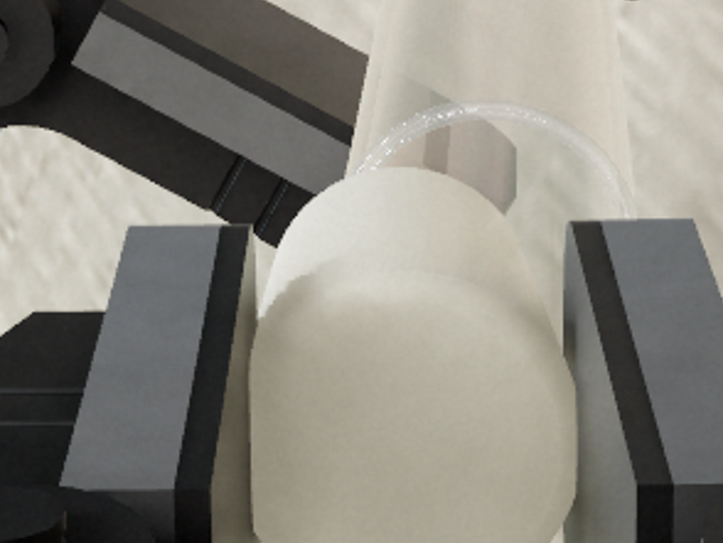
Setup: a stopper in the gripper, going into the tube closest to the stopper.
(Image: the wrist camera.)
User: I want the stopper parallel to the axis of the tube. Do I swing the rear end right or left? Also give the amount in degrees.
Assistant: left, 3°

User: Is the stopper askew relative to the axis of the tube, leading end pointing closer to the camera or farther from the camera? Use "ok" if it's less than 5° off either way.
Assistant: ok

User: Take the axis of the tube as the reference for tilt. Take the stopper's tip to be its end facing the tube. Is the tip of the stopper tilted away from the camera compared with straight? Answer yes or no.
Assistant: yes

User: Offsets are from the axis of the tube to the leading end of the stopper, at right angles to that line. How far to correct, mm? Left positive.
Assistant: -5 mm
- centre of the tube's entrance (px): [486, 251]
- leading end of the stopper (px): [399, 287]
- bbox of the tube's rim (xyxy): [351, 123, 620, 377]
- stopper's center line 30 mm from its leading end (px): [406, 451]
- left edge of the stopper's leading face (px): [270, 276]
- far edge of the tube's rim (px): [473, 377]
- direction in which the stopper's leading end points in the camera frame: [0.01, -0.22, 0.98]
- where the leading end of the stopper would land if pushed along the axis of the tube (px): [404, 251]
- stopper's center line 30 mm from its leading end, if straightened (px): [373, 476]
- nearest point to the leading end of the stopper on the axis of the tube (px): [484, 287]
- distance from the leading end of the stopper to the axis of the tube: 5 mm
